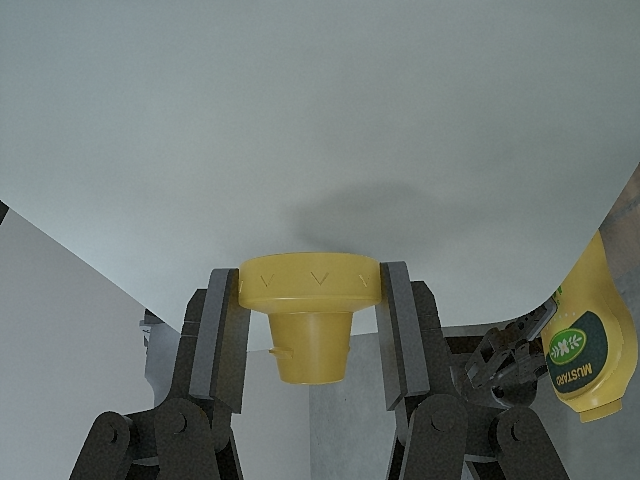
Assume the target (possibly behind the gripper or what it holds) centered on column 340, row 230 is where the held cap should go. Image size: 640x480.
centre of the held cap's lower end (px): [309, 268]
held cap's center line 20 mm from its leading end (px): [311, 337]
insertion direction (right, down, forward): [-0.02, -0.83, 0.56]
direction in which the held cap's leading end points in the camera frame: [-0.03, -0.96, 0.27]
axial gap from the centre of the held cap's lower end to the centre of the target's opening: 11.7 mm
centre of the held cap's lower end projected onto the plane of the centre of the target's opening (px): [309, 235]

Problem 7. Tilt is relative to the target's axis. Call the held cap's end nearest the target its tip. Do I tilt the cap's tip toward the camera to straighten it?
No.

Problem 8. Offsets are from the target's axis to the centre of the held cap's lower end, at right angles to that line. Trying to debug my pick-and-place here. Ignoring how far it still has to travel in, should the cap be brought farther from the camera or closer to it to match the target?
Closer
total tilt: 18°
